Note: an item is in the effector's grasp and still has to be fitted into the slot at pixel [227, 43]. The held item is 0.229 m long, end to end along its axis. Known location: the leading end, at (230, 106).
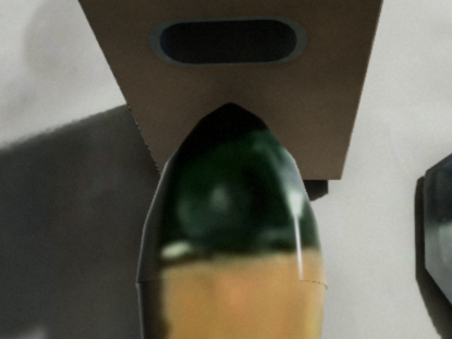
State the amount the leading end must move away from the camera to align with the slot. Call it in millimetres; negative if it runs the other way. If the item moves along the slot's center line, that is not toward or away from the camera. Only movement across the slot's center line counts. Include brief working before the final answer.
Leading end at (230, 106), slot at (227, 43)
Gap along the axis ≈ 4.2 mm
Pushed straight in, it lands at (231, 92)
Its miss has a component of 49.4 px away from the camera
Scale that way ≈ 2.48 px/mm
Offset = 49.4 / 2.48 = 19.9 mm
Final answer: -19.9

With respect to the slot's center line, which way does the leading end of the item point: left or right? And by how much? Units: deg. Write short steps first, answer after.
Leading end at (230, 106)
30 mm back along its center line: (230, 229)
If it were straight, that would be at (226, 228)
The difference has a component of 3.7 px right
At about 4.74 px/mm, that's 3.7 / 4.74 = 0.8 mm
Its back end leans asin(0.8 / 30) = 2° that way, so its leading end points left
Final answer: Left, 2°
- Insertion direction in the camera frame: [0.05, -0.78, 0.63]
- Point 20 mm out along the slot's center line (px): (224, 121)
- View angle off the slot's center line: 50°
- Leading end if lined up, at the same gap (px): (226, 57)
